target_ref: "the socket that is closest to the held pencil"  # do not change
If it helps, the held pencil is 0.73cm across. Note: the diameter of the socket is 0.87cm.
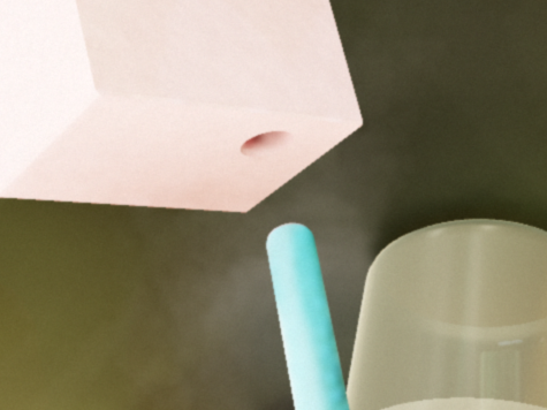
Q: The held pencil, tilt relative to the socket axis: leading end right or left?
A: right
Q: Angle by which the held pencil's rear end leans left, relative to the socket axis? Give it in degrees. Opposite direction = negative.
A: 2.5
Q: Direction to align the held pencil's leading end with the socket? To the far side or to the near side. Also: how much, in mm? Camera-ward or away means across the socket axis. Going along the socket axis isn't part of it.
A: far side, 3.3 mm
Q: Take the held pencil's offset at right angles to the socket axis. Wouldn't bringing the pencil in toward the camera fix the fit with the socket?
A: No
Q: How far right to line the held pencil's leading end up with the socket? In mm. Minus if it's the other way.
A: 0.3
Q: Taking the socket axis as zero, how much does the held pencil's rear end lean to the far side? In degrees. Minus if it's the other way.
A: -24.2
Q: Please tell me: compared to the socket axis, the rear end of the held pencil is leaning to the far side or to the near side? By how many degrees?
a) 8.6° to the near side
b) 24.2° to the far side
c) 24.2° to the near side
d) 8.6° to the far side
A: c
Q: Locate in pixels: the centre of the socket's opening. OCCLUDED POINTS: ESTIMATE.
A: (267, 144)
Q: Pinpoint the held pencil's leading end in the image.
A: (289, 237)
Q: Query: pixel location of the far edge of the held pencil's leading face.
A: (292, 253)
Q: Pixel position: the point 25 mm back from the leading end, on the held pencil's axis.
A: (313, 363)
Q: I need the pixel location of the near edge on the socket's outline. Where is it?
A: (264, 132)
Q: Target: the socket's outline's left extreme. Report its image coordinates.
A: (240, 151)
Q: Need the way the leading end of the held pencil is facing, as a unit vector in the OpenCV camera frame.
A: [-0.13, -0.76, 0.64]
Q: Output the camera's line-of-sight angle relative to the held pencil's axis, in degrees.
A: 46.0°
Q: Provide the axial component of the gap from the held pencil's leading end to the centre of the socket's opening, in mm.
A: 17.1 mm
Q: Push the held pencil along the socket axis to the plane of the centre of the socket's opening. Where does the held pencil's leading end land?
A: (263, 136)
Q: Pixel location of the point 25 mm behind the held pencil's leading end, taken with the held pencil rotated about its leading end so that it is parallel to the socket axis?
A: (329, 393)
